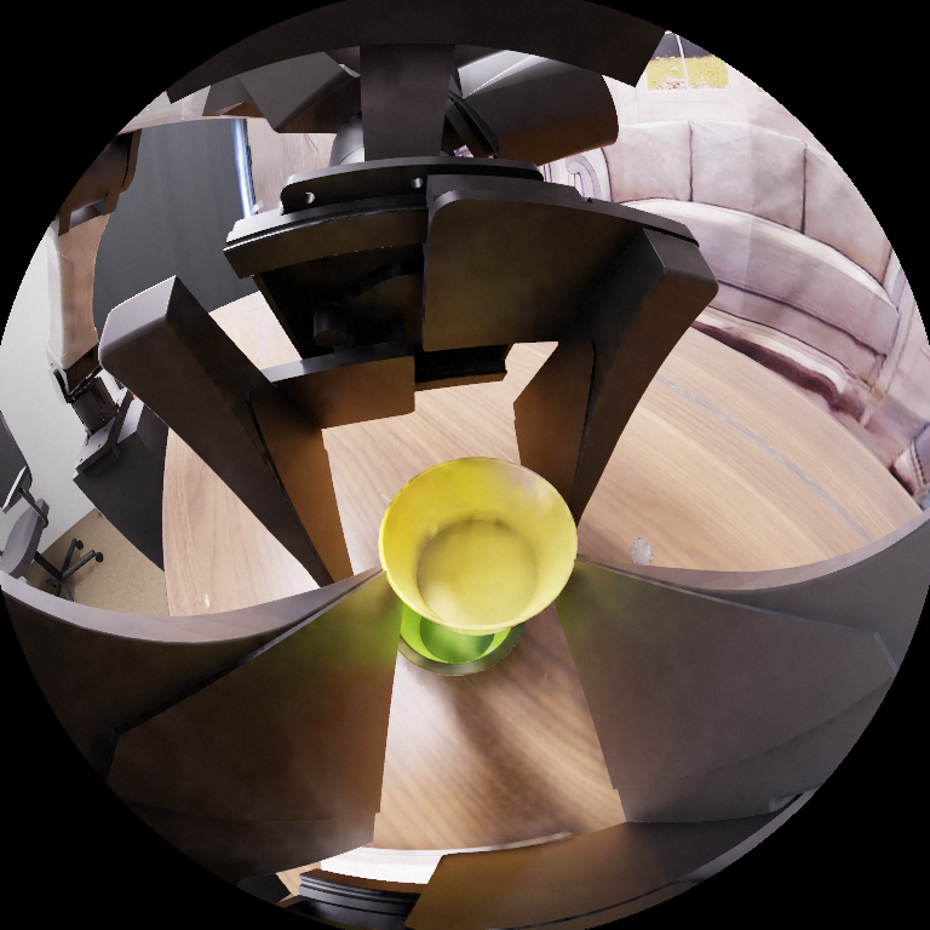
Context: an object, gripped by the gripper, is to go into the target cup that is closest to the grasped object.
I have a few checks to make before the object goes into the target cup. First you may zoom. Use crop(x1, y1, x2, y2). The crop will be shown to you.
crop(300, 450, 630, 780)
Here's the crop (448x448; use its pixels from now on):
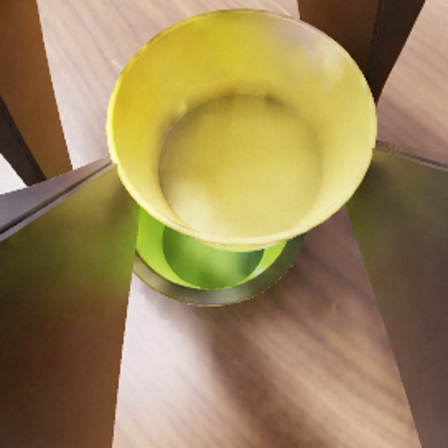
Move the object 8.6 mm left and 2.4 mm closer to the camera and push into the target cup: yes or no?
No. Tilt the object's back end 3° farther from the camera, pivoting on its bottom. Then make that move, and guide it straight in.
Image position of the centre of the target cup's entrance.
[209, 207]
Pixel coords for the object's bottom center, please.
[240, 166]
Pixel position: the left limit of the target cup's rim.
[126, 208]
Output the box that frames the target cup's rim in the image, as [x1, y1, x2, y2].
[126, 136, 293, 289]
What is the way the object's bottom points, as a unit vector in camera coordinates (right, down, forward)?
[0.02, 0.66, 0.75]
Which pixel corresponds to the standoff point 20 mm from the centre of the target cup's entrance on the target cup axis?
[205, 180]
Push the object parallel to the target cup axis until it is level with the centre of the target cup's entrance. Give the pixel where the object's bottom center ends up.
[239, 199]
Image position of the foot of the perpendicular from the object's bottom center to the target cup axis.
[205, 176]
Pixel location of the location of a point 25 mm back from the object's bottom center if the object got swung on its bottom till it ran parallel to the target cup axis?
[243, 111]
